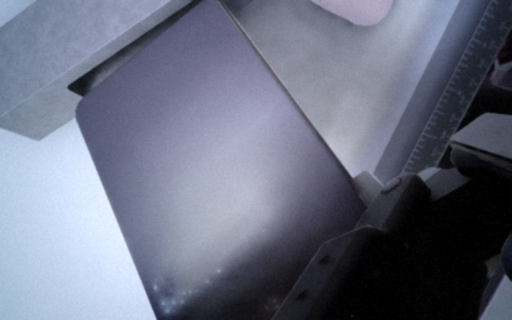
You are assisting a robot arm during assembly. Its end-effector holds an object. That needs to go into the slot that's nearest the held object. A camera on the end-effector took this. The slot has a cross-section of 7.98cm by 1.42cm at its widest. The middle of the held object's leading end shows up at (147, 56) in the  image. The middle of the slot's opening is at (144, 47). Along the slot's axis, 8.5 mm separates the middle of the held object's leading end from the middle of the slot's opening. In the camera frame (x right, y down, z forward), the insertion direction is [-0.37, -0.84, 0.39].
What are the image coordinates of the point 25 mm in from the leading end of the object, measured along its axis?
(169, 96)
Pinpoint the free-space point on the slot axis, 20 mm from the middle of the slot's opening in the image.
(157, 82)
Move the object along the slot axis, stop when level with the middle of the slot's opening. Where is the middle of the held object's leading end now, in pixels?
(142, 41)
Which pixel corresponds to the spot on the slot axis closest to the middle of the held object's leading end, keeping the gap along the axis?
(150, 62)
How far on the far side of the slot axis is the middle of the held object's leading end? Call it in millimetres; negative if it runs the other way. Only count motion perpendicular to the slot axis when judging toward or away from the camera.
-4.1
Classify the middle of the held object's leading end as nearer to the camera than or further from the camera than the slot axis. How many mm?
Nearer, 4.1 mm
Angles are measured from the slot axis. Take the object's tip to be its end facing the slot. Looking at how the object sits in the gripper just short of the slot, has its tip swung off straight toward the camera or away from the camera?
Its tip has swung 7° away from the camera.
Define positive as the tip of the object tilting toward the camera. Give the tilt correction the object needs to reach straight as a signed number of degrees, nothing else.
7
